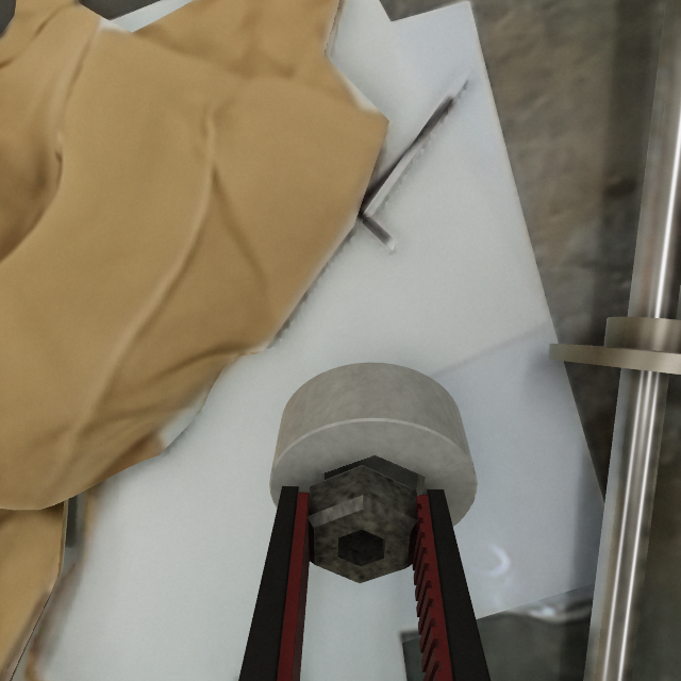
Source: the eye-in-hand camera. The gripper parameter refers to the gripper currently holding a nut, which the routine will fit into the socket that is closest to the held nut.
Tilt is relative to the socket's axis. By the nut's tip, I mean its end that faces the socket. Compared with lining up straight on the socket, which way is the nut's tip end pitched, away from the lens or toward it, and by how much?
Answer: Away from the lens, 7°
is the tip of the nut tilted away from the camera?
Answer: yes
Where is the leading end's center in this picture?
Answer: (360, 504)
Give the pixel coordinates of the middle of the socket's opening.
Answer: (372, 494)
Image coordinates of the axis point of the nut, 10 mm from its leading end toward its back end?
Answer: (361, 531)
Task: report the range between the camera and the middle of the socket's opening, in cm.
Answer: 15.3 cm
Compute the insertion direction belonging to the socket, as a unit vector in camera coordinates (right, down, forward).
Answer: [0.03, -0.57, 0.82]
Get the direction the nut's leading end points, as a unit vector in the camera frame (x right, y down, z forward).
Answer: [0.03, -0.46, 0.89]
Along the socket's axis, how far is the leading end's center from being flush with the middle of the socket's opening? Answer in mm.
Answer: 4.0 mm
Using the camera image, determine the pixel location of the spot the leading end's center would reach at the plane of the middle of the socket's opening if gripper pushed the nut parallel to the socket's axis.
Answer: (360, 493)
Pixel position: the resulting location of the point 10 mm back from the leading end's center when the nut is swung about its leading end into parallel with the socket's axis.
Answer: (361, 534)
